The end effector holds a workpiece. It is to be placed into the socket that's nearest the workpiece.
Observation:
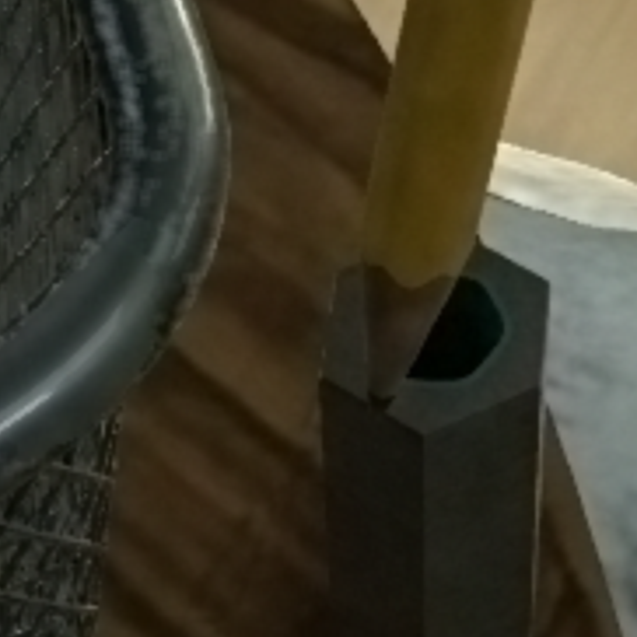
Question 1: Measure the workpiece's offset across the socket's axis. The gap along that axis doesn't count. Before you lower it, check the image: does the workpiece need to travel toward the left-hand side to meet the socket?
No
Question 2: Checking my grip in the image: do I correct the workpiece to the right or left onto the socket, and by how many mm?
Right, 4.2 mm
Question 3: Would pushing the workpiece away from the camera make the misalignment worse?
No
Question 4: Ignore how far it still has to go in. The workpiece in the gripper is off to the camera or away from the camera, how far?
To the camera, 7.3 mm.
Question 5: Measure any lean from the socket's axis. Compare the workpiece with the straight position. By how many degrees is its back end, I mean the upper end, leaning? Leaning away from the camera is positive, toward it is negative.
+5°
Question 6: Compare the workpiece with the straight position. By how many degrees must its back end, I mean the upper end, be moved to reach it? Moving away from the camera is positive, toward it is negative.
-5°
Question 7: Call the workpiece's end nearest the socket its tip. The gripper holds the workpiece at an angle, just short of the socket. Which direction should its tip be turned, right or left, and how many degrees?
Right, 9 degrees
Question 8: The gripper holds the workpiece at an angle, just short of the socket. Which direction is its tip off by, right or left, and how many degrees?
Left, 9 degrees
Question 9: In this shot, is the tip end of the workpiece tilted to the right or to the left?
It's tilted to the left.
